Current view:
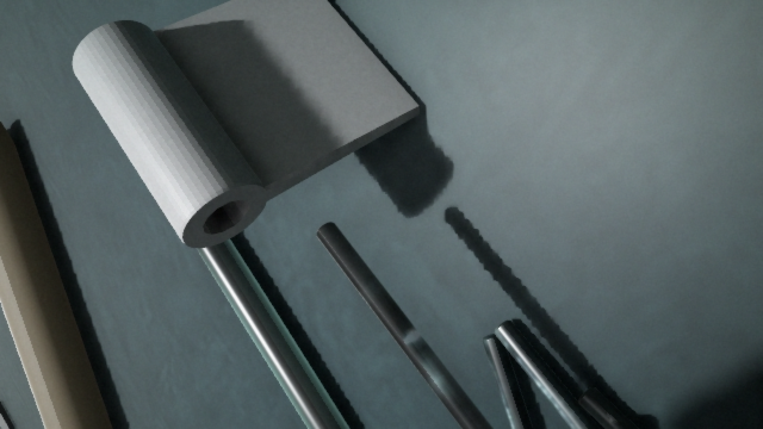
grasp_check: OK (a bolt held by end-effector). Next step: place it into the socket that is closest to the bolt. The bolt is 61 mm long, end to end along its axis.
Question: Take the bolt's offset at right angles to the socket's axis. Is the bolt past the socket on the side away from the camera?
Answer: Yes
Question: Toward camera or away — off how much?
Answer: 6 mm away from the camera.
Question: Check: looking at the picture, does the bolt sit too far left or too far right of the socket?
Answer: Too far right
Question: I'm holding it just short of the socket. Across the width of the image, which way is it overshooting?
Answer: To the right.
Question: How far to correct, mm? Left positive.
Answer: 14 mm
